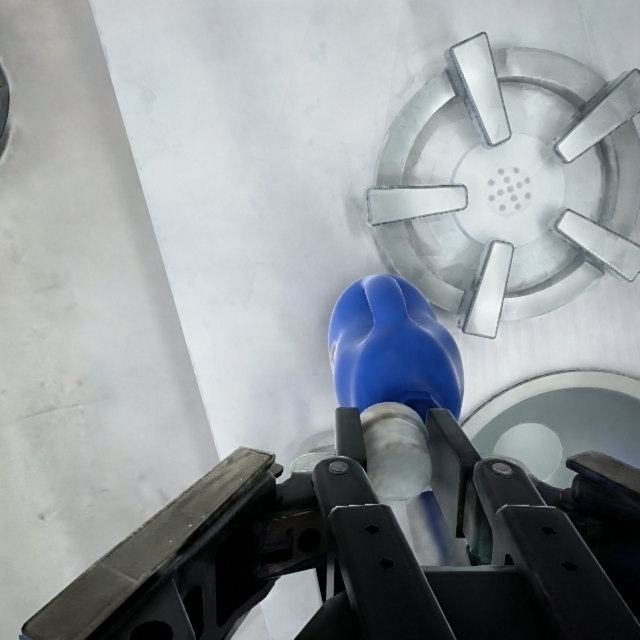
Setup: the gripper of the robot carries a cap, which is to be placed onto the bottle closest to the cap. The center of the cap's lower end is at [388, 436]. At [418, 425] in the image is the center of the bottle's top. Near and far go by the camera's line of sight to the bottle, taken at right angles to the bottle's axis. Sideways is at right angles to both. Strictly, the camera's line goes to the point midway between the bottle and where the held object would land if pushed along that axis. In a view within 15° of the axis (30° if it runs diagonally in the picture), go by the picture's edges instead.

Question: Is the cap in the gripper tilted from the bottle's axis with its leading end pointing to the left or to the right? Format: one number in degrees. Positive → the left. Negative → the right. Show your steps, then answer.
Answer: Leading end at [388, 436]
20 mm back along its center line: [397, 466]
If it were straight, that would be at [396, 466]
The difference has a component of 0.3 px to the right
At about 3.43 px/mm, that's 0.3 / 3.43 = 0.1 mm
Its back end leans asin(0.1 / 20) = 0° that way
Answer: 0

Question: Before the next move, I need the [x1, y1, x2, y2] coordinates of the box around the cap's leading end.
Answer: [350, 401, 425, 471]

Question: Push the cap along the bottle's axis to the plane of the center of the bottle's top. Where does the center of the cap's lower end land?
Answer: [387, 433]
